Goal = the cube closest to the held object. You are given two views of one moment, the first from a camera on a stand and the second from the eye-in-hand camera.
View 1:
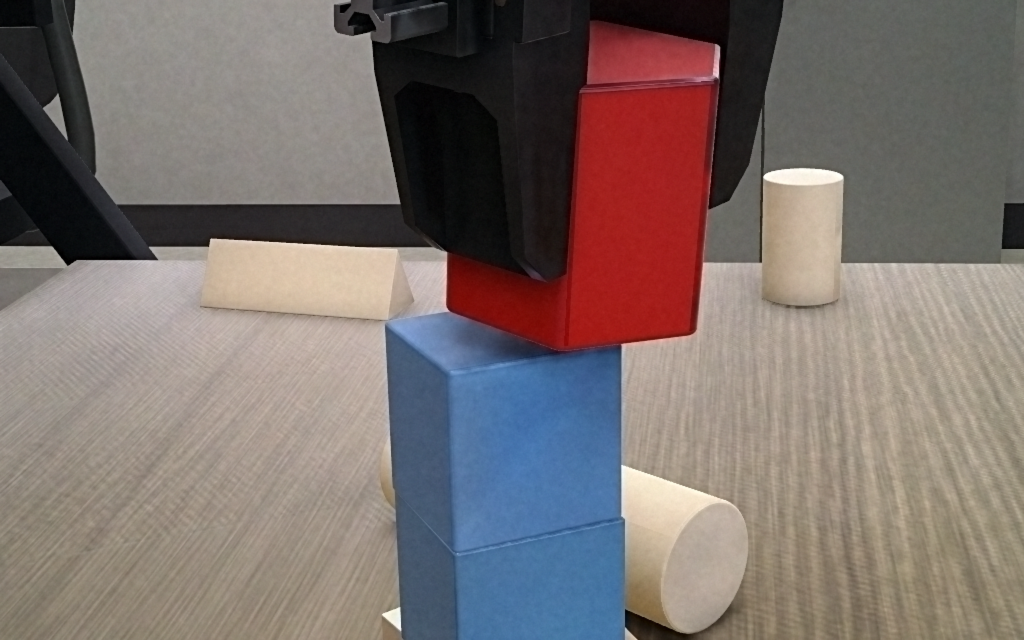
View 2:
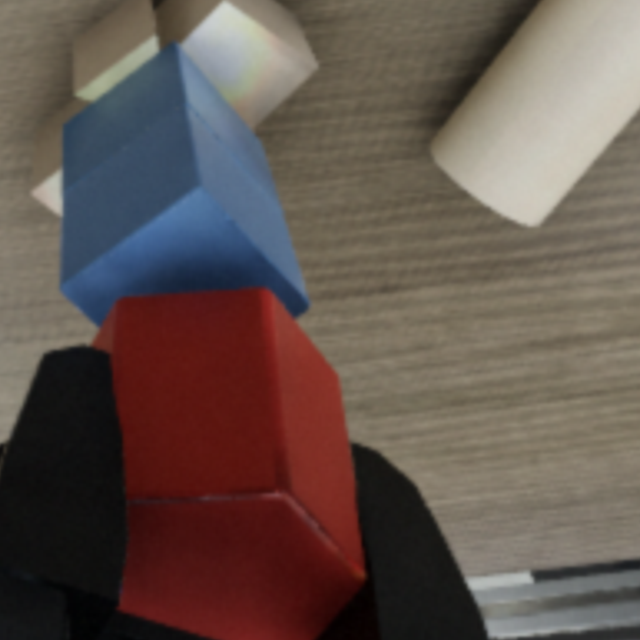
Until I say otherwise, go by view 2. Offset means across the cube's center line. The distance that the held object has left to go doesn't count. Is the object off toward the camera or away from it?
away
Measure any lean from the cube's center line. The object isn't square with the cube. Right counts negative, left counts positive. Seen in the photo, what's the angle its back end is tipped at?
6°
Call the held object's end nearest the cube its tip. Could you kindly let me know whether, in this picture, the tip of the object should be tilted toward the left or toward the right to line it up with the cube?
The tip should be tilted toward the left.
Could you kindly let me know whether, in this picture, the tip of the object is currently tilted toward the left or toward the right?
The tip is tilted toward the right.
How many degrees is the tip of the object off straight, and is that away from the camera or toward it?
5°, toward the camera
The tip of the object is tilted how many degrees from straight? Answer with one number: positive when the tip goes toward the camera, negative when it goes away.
+5°
